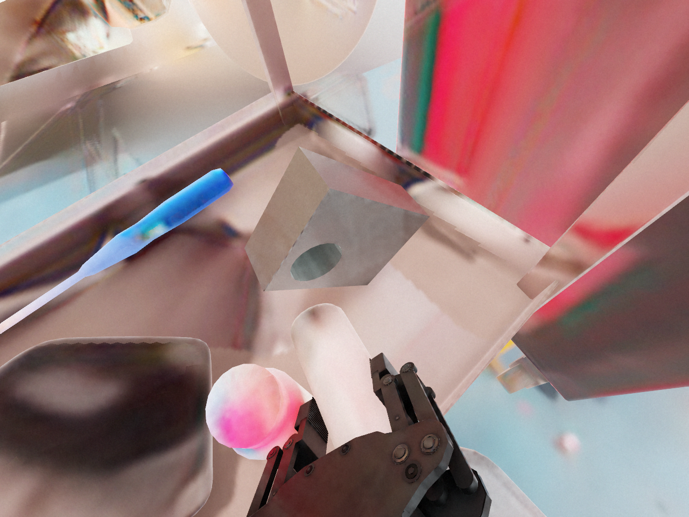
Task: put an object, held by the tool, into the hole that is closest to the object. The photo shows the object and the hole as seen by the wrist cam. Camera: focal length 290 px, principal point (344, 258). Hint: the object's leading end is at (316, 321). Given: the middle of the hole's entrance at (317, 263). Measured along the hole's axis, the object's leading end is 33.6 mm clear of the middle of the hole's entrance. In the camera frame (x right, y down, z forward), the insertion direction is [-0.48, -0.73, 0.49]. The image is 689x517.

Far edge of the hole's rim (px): (322, 275)
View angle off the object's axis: 55.4°
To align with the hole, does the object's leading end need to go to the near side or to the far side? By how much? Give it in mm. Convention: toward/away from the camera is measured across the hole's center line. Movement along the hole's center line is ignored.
12.3 mm to the near side
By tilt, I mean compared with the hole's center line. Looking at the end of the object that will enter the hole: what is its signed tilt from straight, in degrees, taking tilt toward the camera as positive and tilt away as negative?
-13.3°
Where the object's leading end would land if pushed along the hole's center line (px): (296, 284)
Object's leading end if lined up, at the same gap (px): (339, 300)
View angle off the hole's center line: 58.8°
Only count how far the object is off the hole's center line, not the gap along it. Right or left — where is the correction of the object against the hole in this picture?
Right
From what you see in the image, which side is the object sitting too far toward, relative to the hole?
The left
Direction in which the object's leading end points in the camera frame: [-0.44, -0.60, 0.67]
